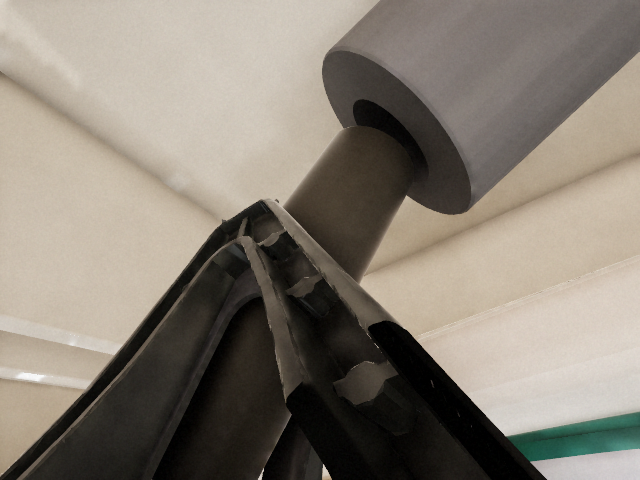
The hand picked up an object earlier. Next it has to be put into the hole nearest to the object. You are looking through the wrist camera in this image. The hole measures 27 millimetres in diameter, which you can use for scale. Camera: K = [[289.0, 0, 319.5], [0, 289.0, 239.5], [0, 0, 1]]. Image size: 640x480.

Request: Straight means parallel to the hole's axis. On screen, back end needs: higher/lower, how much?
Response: Higher, 11°
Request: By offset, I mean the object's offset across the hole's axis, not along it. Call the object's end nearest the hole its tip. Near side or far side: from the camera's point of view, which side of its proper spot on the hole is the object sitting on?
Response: Far side
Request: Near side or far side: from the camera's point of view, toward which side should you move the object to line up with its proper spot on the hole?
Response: Near side
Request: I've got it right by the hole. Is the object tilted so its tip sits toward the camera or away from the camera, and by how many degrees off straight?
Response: Tip away from the camera, 27°
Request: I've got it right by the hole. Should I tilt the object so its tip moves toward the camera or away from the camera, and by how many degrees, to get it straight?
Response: Tip toward the camera, 27°
